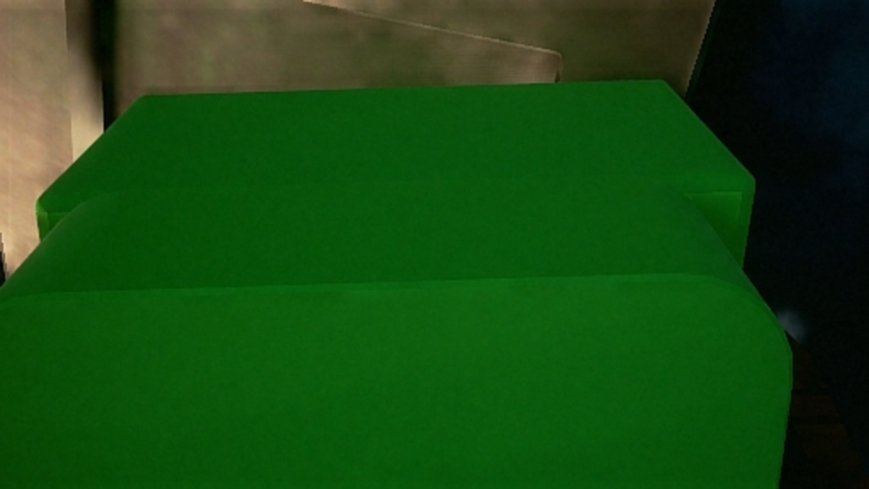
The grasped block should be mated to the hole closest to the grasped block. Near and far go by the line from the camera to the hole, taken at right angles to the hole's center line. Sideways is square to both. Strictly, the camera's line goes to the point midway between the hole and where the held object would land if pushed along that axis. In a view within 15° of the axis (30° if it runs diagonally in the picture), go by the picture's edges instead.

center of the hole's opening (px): [288, 202]
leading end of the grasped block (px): [400, 312]
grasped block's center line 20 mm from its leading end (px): [396, 391]
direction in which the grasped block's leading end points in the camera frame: [-0.01, -0.40, 0.92]
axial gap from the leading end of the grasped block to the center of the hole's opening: 15.1 mm
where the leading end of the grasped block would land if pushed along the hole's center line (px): [420, 246]

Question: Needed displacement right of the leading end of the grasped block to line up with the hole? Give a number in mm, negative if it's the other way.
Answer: -20.3

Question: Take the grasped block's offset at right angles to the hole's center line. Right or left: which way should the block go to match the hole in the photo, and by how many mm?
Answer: Left, 20.3 mm

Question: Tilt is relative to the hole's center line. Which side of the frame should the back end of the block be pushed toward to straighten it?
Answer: Left

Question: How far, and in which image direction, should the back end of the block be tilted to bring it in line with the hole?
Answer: 5° to the left

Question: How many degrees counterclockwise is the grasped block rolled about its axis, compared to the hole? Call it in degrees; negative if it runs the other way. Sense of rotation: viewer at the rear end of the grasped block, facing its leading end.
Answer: +10

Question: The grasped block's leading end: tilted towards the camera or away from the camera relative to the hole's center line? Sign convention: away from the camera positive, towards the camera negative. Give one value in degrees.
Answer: +16

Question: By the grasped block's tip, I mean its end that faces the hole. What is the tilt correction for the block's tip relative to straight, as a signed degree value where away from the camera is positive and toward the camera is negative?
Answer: -16°

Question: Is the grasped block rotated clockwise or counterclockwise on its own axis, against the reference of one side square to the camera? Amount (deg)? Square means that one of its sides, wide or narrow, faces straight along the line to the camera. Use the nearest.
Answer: 4° counterclockwise
